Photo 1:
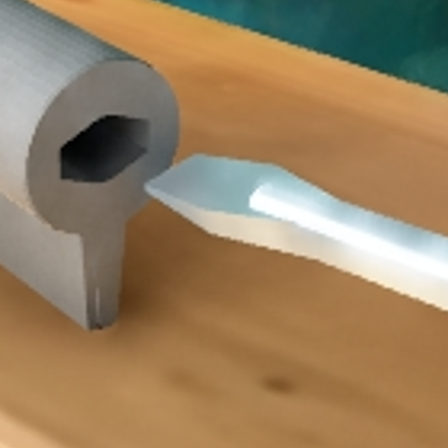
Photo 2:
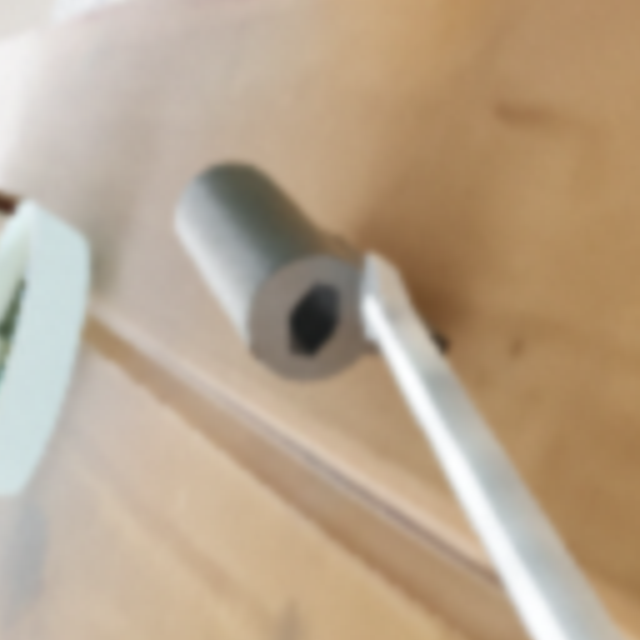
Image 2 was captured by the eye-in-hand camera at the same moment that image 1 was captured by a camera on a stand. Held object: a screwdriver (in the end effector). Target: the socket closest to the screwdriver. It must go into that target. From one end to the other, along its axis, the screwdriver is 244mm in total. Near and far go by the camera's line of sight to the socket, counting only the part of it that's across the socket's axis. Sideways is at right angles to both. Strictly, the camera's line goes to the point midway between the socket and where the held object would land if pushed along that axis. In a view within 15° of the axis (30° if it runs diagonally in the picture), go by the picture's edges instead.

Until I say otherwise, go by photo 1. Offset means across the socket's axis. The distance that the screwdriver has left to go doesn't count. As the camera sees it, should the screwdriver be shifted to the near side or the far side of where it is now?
the near side
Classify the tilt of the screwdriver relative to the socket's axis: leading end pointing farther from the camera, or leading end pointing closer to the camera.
farther
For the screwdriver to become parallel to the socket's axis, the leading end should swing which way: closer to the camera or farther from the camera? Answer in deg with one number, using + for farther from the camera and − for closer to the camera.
-6.1
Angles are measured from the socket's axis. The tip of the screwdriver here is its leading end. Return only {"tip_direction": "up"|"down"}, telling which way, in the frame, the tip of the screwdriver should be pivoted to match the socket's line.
{"tip_direction": "up"}
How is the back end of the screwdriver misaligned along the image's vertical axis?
Tilted up
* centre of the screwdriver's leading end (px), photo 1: (171, 172)
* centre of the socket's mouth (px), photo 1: (104, 149)
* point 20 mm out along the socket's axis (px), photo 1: (229, 225)
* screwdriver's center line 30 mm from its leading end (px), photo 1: (370, 245)
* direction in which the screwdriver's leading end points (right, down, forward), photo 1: [-0.44, -0.22, 0.87]
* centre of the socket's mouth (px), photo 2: (313, 320)
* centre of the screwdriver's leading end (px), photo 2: (366, 276)
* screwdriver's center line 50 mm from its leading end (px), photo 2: (437, 398)
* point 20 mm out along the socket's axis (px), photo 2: (355, 372)
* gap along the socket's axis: 0.3 mm
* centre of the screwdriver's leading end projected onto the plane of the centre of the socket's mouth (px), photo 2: (366, 276)
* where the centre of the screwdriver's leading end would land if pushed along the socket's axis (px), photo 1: (169, 171)
